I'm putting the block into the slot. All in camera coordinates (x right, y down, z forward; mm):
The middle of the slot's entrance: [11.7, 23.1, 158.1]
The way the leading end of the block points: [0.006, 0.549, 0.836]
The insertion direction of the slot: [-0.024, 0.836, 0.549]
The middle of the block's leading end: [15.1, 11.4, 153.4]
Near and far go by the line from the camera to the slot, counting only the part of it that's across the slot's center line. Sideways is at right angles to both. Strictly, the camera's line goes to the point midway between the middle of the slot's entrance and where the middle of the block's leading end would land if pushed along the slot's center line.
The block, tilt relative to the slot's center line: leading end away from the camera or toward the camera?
Away
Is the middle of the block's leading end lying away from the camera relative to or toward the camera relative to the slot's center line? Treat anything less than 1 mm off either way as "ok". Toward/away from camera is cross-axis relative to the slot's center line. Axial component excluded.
Away
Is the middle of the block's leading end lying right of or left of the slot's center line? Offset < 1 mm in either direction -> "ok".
Right
